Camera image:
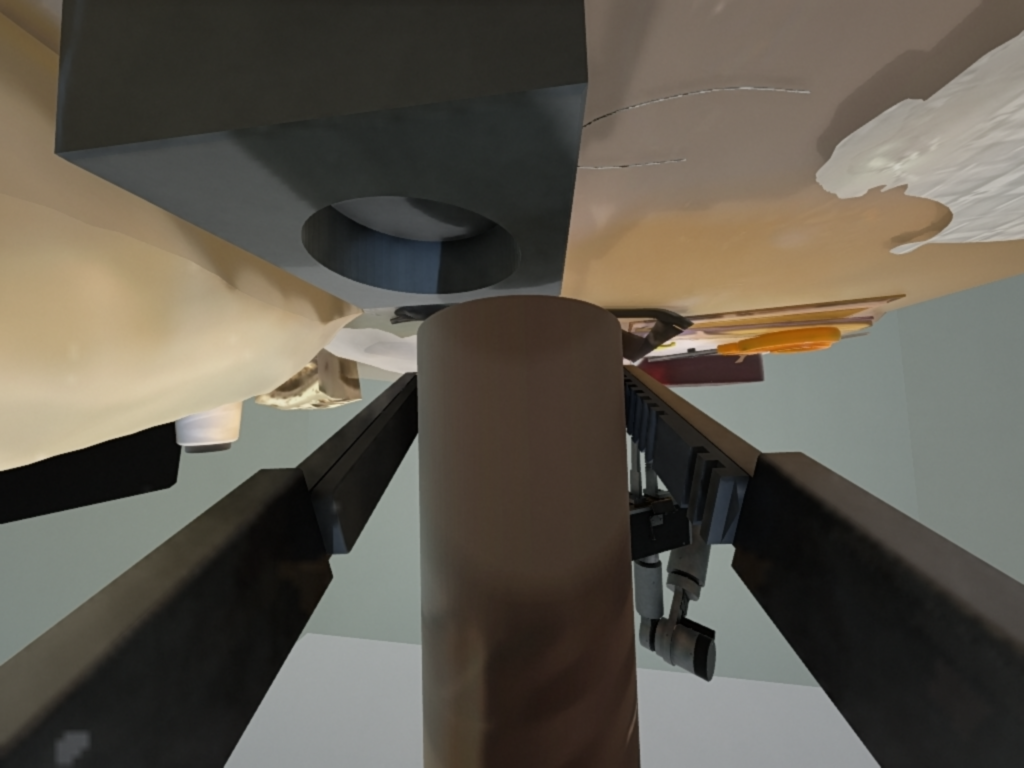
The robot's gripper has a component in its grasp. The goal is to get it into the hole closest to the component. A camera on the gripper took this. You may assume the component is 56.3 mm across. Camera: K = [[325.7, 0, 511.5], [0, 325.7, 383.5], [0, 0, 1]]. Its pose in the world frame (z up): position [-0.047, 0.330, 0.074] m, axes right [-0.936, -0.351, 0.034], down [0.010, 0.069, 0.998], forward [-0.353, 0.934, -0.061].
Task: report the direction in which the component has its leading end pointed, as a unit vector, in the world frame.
[-0.05, 0.11, -0.99]

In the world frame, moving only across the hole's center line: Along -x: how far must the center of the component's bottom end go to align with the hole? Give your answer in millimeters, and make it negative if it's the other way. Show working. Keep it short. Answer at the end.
Move right ≈ -27.4 mm, along [-0.97, -0.24, 0.00]
Move to the far side ≈ 1.6 mm, along [-0.24, 0.97, 0.00]
x: -27.4 × -0.97 + 1.6 × -0.24 = 26.2 mm
So: -26.2

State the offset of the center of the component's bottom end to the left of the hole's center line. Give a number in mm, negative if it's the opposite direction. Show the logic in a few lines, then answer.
Leading end at (518, 336), hole at (420, 260)
Gap along the axis ≈ 22.7 mm
Pushed straight in, it lands at (515, 259)
Its miss has a component of 95.2 px right
Scale that way ≈ 3.48 px/mm
Offset = 95.2 / 3.48 = 27.4 mm
So: -27.4

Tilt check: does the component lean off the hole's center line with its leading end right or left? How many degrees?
Right, 1°

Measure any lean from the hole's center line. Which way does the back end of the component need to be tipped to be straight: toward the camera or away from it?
The back end needs to be tipped away from the camera.

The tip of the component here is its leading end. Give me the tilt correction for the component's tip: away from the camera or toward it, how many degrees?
Toward the camera, 7°

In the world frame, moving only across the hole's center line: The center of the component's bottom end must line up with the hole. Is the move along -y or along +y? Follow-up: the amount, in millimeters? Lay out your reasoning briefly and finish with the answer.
Move right ≈ -27.4 mm, along [-0.97, -0.24, 0.00]
Move to the far side ≈ 1.6 mm, along [-0.24, 0.97, 0.00]
y: -27.4 × -0.24 + 1.6 × 0.97 = 8.1 mm
So: +y, 8.1 mm

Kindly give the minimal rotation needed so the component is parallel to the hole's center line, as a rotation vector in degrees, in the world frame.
[-6, -3, 0]

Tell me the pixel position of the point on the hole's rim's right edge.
(520, 262)

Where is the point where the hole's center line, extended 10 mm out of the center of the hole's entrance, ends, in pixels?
(421, 294)

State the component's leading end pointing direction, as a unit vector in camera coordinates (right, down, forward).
[-0.03, -0.98, 0.18]

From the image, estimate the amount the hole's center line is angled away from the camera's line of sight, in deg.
66°

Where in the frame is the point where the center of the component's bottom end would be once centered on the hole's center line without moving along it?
(421, 338)
